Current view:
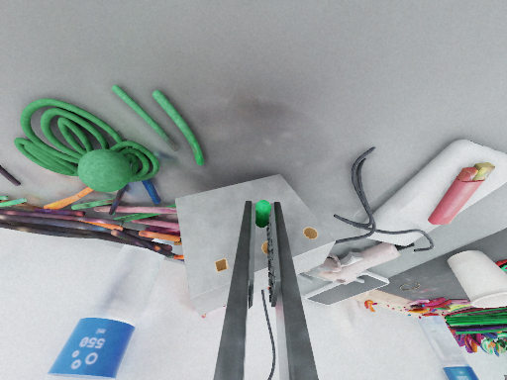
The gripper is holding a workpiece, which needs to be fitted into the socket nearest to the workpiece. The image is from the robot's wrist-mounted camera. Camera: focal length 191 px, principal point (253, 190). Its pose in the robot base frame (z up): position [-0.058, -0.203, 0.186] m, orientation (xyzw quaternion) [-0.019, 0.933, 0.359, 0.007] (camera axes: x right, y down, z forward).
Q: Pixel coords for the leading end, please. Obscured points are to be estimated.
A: (261, 223)
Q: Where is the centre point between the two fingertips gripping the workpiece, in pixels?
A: (261, 216)
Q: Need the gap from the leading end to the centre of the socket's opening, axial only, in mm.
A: 28.2
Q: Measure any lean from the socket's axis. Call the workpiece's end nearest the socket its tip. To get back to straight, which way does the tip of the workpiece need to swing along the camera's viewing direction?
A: Toward the camera
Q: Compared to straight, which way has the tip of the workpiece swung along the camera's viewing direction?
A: Away from the camera
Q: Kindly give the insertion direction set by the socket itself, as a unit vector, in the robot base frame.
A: [0.00, 1.00, 0.00]
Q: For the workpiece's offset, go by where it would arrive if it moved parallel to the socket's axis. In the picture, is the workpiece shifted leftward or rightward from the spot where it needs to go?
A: It's shifted leftward.
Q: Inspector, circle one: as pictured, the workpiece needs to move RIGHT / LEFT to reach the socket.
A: Right
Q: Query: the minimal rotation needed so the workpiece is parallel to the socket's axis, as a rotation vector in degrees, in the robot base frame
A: [5, 0, 0]
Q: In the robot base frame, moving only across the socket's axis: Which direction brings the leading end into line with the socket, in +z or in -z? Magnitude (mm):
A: 0.6 mm +z
